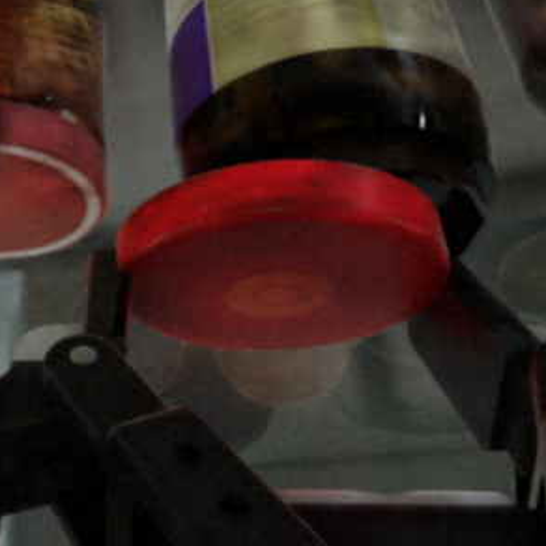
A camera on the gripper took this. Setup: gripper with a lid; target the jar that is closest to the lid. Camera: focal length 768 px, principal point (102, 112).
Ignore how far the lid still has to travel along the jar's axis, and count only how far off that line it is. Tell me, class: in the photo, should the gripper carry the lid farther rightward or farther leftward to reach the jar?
It should carry it farther rightward.

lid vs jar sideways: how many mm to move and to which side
14.4 mm, right

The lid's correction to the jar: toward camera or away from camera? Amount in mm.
Away from camera, 8.6 mm.
